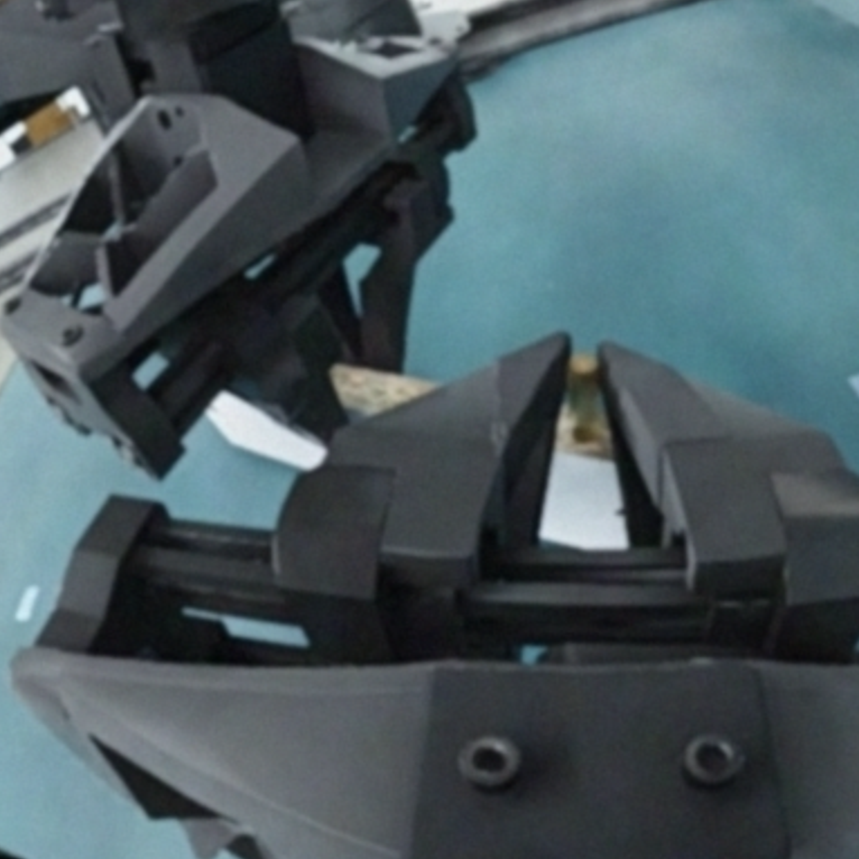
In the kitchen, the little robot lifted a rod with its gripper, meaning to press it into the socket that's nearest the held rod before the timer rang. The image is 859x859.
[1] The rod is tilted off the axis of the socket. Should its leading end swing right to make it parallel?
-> yes

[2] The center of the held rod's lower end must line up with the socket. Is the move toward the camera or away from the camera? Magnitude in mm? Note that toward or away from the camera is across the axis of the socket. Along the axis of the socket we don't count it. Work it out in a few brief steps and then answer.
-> Leading end at (582, 417), socket at (586, 432)
Gap along the axis ≈ 4.2 mm
Pushed straight in, it lands at (585, 427)
Its miss has a component of 5.1 px away from the camera
Scale that way ≈ 2.88 px/mm
Offset = 5.1 / 2.88 = 1.8 mm
So: 1.8 mm toward

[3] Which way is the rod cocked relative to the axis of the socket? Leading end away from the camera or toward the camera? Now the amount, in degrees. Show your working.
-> If it were straight, the rod would be seen about 43° from end-on
It's seen about 30° from end-on
Its upper end leans 43 - 30 = 13° toward the camera, so its leading end points away from the camera
So: 13° away

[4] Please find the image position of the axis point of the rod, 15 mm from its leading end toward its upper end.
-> (583, 385)

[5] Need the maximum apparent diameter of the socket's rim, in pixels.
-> 31

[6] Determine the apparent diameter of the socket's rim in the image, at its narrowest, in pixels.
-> 23

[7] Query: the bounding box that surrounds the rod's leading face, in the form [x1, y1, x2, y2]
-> [568, 405, 596, 429]

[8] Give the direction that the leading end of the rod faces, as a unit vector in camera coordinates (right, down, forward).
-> [0.03, 0.63, 0.78]

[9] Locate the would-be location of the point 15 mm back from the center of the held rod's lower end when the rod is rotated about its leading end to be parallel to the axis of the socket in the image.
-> (567, 377)
